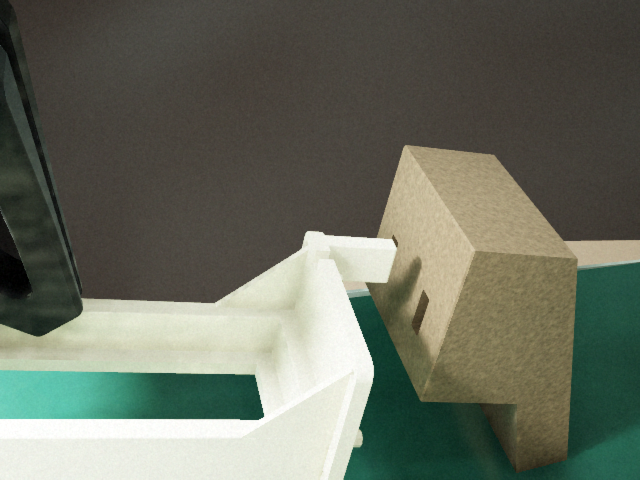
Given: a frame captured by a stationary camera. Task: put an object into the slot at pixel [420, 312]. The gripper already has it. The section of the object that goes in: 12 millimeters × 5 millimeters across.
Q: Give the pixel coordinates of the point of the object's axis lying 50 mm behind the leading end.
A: (213, 252)

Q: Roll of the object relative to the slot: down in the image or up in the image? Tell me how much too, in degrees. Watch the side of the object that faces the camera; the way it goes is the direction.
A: down, 2°

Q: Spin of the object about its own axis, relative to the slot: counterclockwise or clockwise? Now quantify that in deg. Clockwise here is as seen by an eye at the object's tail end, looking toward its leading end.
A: clockwise, 2°

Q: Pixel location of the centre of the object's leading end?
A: (390, 261)

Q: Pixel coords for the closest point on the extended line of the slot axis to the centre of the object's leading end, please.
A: (387, 310)

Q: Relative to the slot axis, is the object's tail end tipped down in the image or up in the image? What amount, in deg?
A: down, 1°

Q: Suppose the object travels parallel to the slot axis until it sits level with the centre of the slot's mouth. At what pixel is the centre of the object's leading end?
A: (422, 263)

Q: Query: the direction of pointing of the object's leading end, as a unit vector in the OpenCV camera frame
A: [0.96, 0.06, 0.28]

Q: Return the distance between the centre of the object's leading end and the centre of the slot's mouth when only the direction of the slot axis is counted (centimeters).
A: 0.99 cm

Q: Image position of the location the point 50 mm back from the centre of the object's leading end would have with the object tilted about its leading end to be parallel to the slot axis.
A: (214, 248)

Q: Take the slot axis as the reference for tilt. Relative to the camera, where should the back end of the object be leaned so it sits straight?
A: Toward the camera

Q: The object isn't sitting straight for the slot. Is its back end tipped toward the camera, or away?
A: Away

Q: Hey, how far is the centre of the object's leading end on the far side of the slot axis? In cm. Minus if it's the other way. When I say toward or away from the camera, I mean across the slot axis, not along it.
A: 0.01

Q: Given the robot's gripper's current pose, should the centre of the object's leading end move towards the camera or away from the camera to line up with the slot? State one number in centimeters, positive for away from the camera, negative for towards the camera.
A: -0.01

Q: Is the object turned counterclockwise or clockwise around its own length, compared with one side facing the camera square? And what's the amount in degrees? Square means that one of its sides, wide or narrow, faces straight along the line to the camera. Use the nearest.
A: clockwise, 34°

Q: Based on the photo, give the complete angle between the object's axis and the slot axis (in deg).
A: 2°
